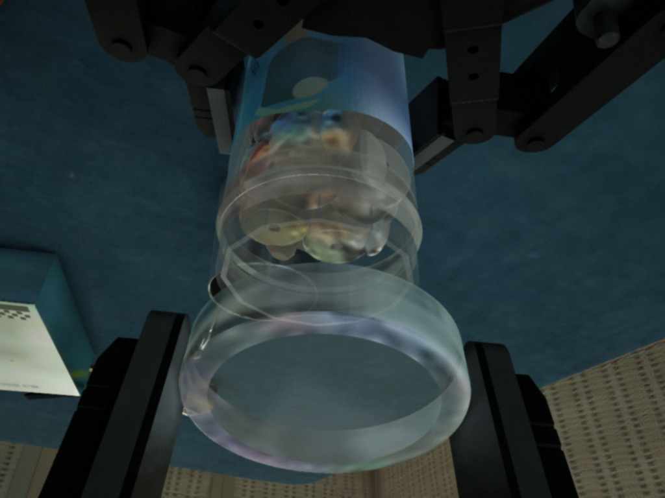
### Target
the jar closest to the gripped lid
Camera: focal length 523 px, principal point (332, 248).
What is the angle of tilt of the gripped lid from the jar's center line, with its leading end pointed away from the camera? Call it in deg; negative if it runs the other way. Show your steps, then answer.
If it were straight, the gripped lid would be seen about 65° from end-on
It's seen about 54° from end-on
Its back end leans 65 - 54 = 11° toward the camera, so its leading end points away from the camera
Final answer: 11

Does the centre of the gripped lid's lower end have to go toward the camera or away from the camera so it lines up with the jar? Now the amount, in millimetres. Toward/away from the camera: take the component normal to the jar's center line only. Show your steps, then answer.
Leading end at (325, 360), jar at (314, 281)
Gap along the axis ≈ 27.2 mm
Pushed straight on, it lands at (327, 254)
Its miss has a component of 27.0 px toward the camera
Scale that way ≈ 2.3 px/mm
Offset = 27.0 / 2.3 = 11.7 mm
Final answer: away, 11.7 mm

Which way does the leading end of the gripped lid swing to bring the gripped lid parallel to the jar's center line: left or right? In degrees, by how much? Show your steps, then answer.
Leading end at (325, 360)
10 mm back along its center line: (323, 403)
If it were straight, that would be at (324, 408)
The difference has a component of 1.1 px left
At about 5.16 px/mm, that's 1.1 / 5.16 = 0.2 mm
Its back end leans asin(0.2 / 10) = 1° that way, so its leading end points right
Final answer: left, 1°
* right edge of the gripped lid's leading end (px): (459, 366)
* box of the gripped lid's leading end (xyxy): [190, 262, 461, 430]
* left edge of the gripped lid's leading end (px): (191, 355)
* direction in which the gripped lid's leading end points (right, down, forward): [0.02, -0.66, 0.75]
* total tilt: 12°
